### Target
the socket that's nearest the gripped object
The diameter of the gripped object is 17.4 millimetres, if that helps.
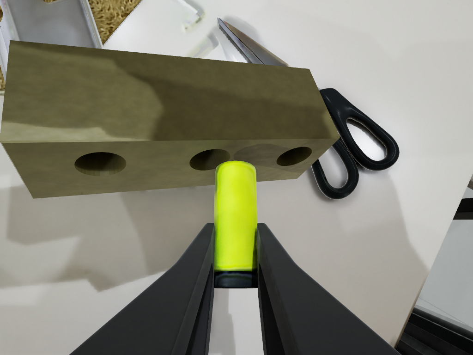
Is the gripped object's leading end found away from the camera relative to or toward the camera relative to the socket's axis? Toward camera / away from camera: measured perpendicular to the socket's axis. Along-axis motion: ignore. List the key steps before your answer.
Leading end at (235, 167), socket at (210, 160)
Gap along the axis ≈ 8.6 mm
Pushed straight in, it lands at (231, 150)
Its miss has a component of 4.3 px toward the camera
Scale that way ≈ 1.09 px/mm
Offset = 4.3 / 1.09 = 3.9 mm
=> Toward
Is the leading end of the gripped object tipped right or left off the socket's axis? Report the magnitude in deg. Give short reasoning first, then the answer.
Leading end at (235, 167)
30 mm back along its center line: (235, 238)
If it were straight, that would be at (253, 235)
The difference has a component of 18.2 px left
At about 2.57 px/mm, that's 18.2 / 2.57 = 7.1 mm
Its rear end leans asin(7.1 / 30) = 14° that way, so its leading end points right
=> Right, 14°
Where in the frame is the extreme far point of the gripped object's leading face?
(237, 175)
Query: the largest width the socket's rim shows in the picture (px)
42 px
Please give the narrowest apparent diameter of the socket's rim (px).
20 px
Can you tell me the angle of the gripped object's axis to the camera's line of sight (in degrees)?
67°
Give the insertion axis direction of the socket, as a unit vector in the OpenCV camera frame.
[-0.23, -0.88, 0.41]
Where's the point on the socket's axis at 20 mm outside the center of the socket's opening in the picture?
(219, 201)
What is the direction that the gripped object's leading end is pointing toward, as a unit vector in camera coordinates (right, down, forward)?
[0.00, -0.93, 0.36]
